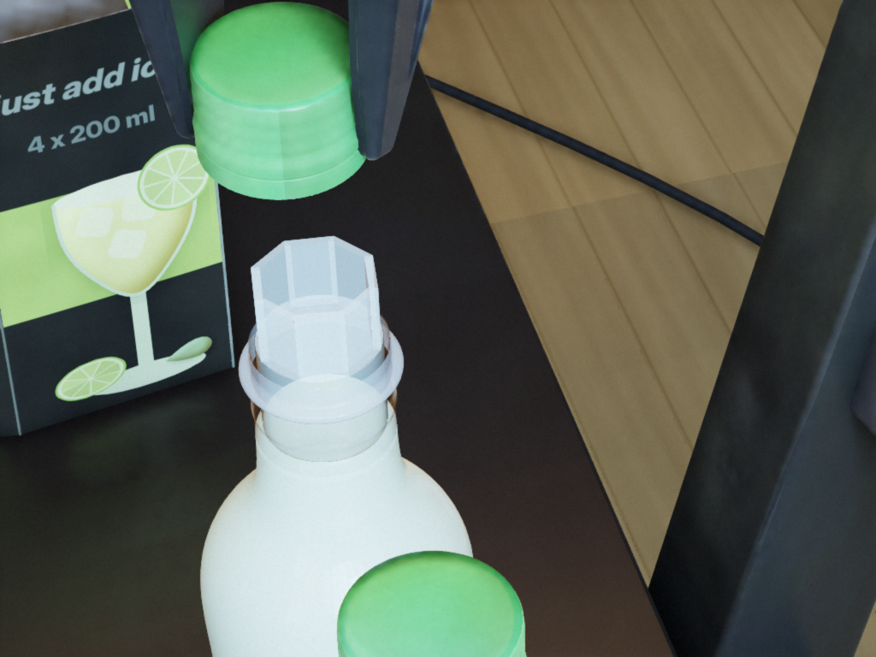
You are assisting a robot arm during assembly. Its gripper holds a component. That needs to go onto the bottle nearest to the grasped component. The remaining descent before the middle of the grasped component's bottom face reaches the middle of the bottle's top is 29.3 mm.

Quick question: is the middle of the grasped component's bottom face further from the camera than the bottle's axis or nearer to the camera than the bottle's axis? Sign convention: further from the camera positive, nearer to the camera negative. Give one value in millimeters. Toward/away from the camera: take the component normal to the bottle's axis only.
-2.9
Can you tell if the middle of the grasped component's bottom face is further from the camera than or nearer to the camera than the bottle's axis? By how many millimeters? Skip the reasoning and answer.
2.9 mm nearer
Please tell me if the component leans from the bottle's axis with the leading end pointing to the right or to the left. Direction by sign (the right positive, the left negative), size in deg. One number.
-0.4
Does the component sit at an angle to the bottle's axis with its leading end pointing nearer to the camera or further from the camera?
further
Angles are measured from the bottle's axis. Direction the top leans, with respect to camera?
Toward the camera.
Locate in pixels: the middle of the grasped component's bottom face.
(284, 141)
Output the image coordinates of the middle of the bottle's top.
(313, 277)
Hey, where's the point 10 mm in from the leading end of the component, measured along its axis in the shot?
(279, 88)
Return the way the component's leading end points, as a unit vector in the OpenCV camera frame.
[0.02, 0.70, 0.71]
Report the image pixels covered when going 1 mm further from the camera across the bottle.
4.2
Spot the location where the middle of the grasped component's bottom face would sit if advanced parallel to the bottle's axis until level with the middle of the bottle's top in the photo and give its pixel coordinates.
(297, 291)
